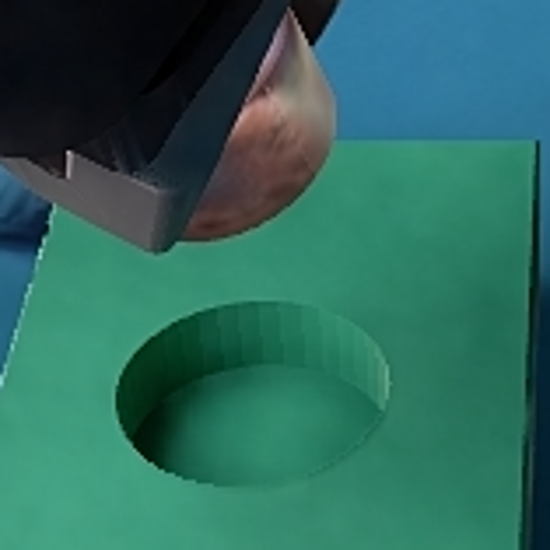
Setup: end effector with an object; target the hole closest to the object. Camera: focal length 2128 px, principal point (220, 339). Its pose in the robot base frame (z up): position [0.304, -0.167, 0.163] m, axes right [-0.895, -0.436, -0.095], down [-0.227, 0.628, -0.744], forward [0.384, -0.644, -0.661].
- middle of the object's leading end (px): (222, 142)
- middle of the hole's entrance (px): (251, 388)
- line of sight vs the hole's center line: 47 degrees
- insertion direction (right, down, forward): [0.10, 0.74, 0.66]
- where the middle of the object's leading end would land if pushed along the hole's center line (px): (251, 385)
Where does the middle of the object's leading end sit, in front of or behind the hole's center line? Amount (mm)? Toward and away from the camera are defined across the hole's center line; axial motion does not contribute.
0.4 mm behind
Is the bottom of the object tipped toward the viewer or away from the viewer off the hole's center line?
away
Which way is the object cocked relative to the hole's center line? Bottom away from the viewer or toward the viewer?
away
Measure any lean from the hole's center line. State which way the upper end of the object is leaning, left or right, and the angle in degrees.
Left, 15 degrees
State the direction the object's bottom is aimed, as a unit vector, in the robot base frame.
[-0.10, -0.33, -0.94]
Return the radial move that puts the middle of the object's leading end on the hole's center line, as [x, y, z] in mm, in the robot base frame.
[-0.2, 0.3, 0.0]
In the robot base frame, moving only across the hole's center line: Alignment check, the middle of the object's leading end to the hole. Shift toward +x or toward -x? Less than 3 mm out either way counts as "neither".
neither
